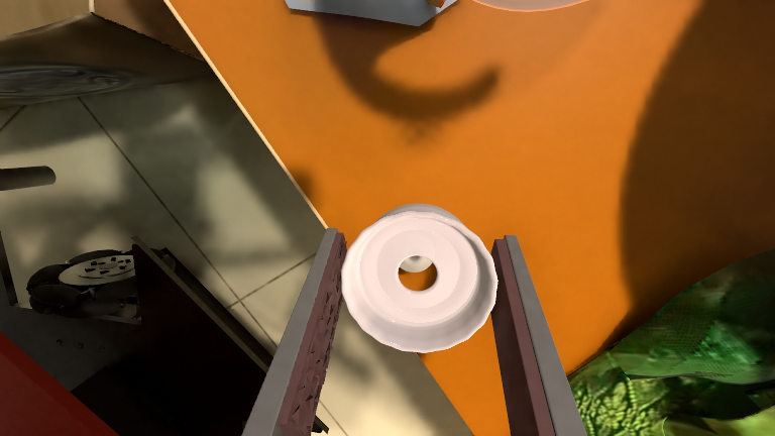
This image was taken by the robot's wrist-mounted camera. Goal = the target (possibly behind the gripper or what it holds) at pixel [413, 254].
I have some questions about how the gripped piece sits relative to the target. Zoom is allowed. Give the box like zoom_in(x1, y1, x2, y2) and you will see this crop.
zoom_in(340, 160, 530, 350)
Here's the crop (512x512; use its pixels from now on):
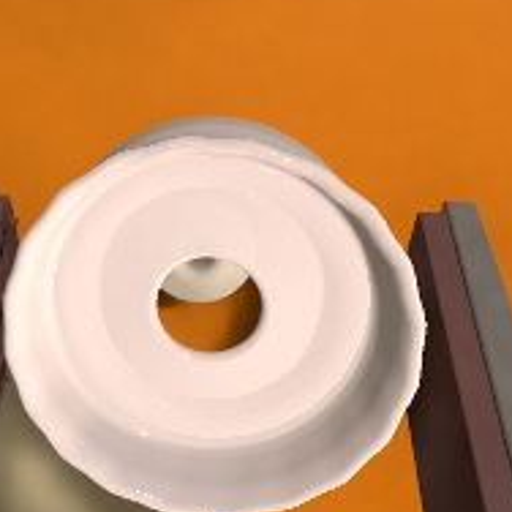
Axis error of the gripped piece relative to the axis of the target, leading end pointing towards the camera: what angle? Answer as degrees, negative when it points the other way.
1
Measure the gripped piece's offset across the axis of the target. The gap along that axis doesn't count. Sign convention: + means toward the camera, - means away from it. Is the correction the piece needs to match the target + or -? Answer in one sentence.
The correction is -.
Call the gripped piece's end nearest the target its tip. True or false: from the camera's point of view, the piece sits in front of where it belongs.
True
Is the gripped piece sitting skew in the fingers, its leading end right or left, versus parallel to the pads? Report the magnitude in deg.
0°
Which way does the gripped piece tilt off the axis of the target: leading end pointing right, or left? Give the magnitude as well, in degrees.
right, 1°
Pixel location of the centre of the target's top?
(198, 253)
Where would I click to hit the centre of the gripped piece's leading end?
(210, 261)
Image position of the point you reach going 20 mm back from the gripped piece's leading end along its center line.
(207, 329)
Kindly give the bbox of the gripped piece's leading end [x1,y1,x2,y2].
[63, 115, 364, 395]
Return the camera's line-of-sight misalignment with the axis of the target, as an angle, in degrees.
22°
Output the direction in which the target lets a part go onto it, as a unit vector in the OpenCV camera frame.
[0.10, -0.25, 0.96]
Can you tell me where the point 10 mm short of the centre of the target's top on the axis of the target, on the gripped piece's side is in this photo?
(197, 280)
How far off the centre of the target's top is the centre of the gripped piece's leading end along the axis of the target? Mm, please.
7.8 mm
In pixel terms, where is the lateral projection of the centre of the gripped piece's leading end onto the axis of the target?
(197, 273)
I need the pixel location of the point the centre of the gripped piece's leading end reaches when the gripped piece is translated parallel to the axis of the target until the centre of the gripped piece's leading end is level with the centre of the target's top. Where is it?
(210, 241)
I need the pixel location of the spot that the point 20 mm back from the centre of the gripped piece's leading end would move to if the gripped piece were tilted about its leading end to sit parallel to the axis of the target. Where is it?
(210, 327)
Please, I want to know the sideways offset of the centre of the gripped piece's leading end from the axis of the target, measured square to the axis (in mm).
2.5 mm
